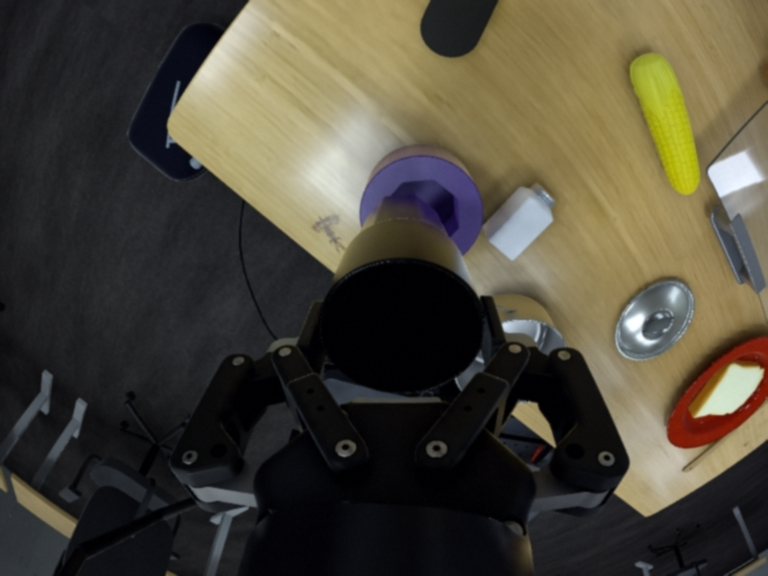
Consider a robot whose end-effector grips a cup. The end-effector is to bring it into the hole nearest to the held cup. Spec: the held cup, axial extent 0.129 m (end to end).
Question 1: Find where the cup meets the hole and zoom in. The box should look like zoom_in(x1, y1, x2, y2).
zoom_in(260, 100, 540, 380)
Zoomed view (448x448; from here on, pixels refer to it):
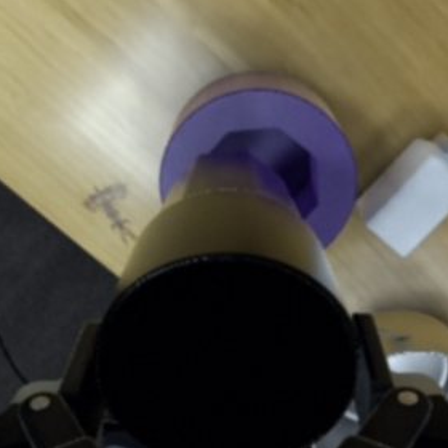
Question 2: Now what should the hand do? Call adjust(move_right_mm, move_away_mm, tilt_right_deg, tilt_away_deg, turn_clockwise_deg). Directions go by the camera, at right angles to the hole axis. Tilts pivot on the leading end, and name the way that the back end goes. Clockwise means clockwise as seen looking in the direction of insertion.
adjust(14.8, 4.1, -1, 1, 0)
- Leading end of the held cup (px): (228,203)
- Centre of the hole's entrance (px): (258,186)
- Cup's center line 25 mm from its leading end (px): (228,225)
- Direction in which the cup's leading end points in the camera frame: [0.04, -0.51, 0.86]
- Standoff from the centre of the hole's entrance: 31.8 mm
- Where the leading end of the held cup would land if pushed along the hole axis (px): (229,179)
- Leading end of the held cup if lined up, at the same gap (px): (260,210)
